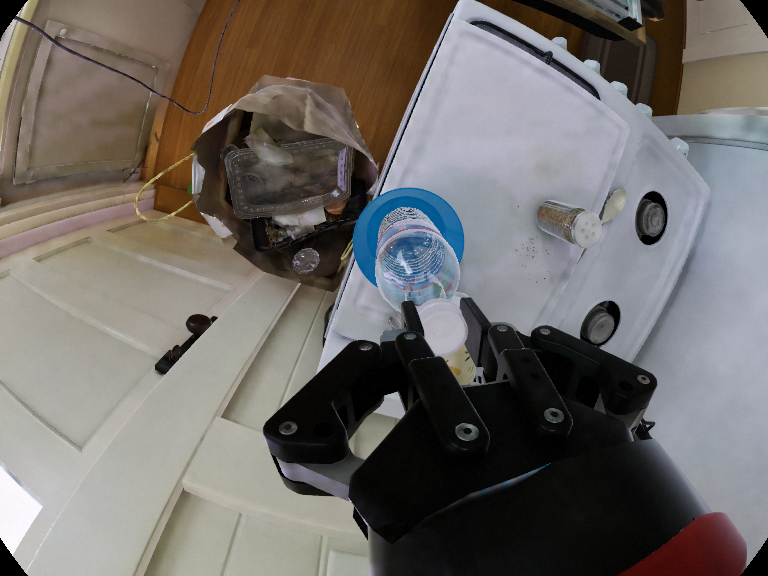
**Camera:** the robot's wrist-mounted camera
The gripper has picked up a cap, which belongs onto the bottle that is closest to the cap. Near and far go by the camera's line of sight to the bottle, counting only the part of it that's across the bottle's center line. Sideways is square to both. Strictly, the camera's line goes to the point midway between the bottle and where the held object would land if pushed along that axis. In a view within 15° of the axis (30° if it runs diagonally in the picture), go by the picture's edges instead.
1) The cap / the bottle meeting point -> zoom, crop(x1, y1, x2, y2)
crop(350, 250, 470, 370)
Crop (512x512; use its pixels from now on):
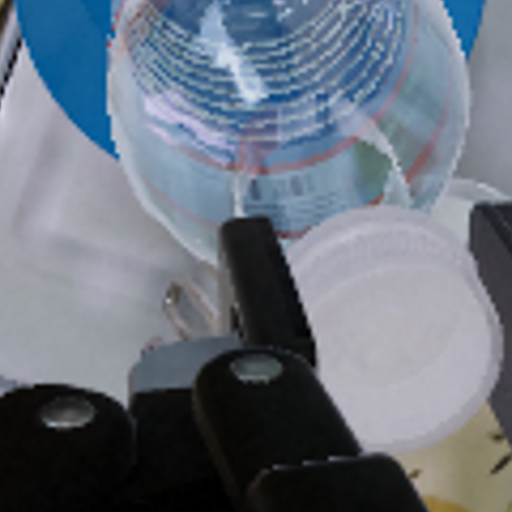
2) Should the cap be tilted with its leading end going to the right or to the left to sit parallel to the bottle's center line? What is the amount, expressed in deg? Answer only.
right, 2°
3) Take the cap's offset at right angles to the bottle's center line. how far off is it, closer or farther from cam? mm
farther, 5.0 mm
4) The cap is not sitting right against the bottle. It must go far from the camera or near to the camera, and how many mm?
Near to the camera, by 5.0 mm.
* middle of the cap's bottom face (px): (372, 308)
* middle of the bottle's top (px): (325, 215)
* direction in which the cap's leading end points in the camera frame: [-0.04, -0.36, 0.93]
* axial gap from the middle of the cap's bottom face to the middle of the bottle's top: 20.5 mm
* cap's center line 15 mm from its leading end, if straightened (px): (393, 367)
